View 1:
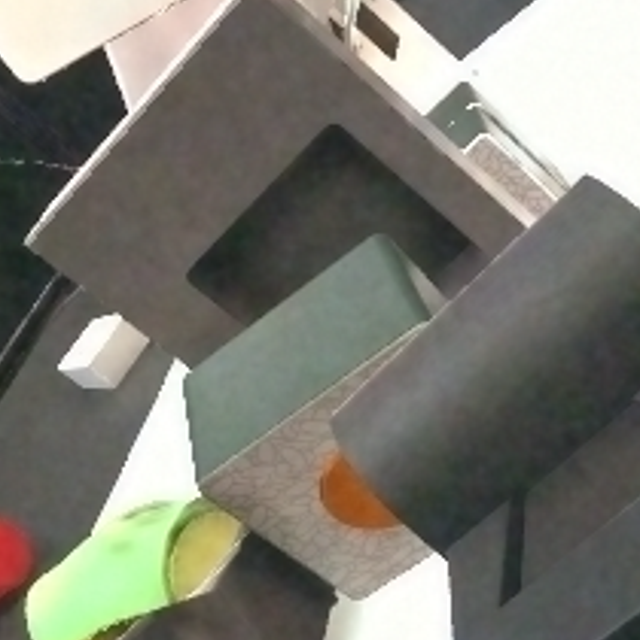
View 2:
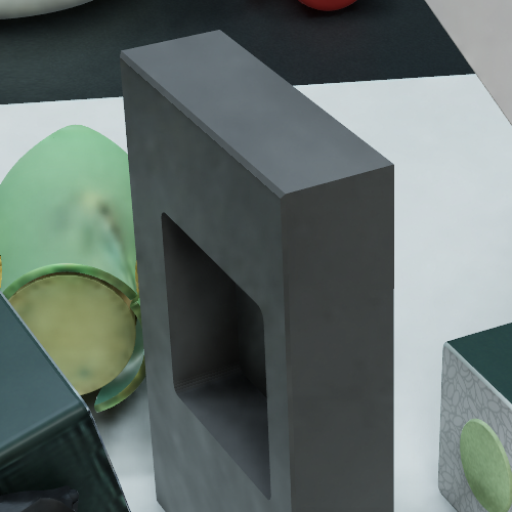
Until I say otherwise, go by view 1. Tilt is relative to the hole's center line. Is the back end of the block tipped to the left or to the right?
right
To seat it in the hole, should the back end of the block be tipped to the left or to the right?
left
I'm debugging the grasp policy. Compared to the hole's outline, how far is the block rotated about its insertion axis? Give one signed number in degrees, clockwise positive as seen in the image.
9°
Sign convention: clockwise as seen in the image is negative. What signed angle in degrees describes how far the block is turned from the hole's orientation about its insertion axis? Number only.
-9
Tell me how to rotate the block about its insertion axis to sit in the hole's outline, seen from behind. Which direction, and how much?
Counterclockwise, 9 degrees
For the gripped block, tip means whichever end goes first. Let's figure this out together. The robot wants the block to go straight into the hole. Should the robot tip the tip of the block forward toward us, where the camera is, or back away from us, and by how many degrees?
Back away from us, 11 degrees.
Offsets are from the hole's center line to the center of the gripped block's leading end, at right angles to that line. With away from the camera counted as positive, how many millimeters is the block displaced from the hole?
5 mm
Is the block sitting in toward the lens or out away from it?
out
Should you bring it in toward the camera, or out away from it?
In toward the camera
